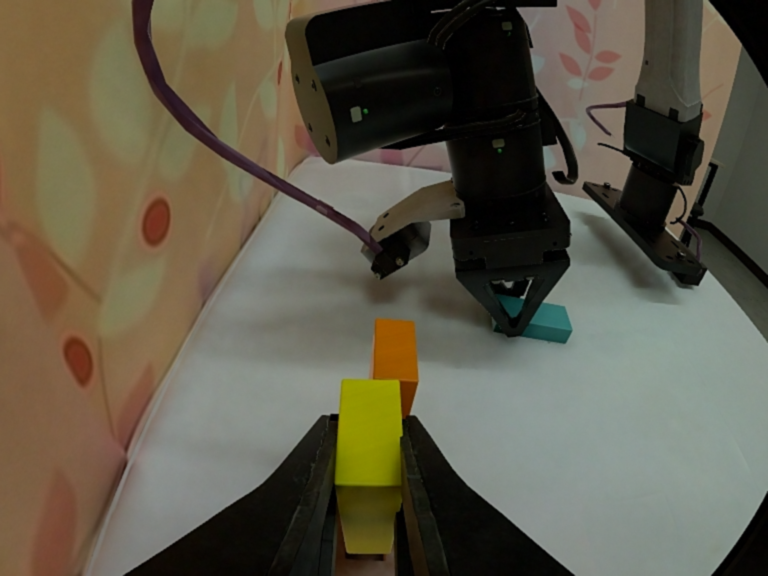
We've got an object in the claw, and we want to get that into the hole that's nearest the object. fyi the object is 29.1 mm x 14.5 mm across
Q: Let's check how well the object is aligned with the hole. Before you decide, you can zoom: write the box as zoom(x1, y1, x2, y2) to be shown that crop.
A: zoom(270, 366, 480, 576)
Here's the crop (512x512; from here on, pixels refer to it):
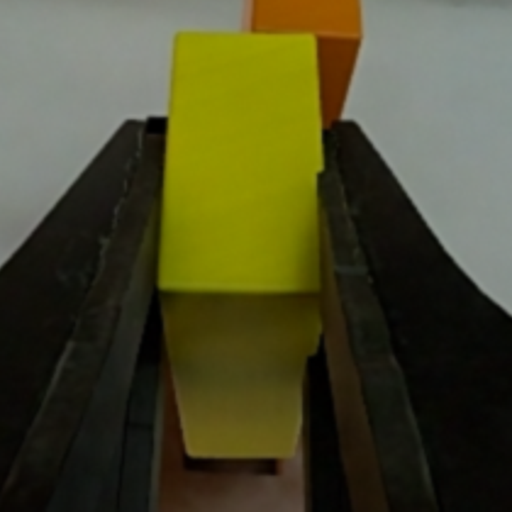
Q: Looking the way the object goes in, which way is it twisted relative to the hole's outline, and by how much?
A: Counterclockwise, 2°
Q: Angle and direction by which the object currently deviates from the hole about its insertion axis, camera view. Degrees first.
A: 2° counterclockwise
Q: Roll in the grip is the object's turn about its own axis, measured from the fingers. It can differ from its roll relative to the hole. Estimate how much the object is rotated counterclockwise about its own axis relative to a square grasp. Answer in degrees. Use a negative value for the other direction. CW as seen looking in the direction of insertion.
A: 1
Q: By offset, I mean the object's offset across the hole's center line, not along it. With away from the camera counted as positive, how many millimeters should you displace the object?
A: 2.6 mm
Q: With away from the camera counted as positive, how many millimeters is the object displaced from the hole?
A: -2.6 mm
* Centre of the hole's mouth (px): (236, 387)
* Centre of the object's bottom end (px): (240, 365)
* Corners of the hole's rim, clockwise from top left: (194, 303), (285, 308), (283, 475), (182, 470)
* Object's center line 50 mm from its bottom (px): (243, 198)
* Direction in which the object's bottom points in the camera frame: [-0.04, 0.81, 0.59]
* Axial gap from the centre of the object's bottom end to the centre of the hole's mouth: 19.4 mm
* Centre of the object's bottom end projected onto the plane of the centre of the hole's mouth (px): (232, 401)
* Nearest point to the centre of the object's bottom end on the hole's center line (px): (245, 349)
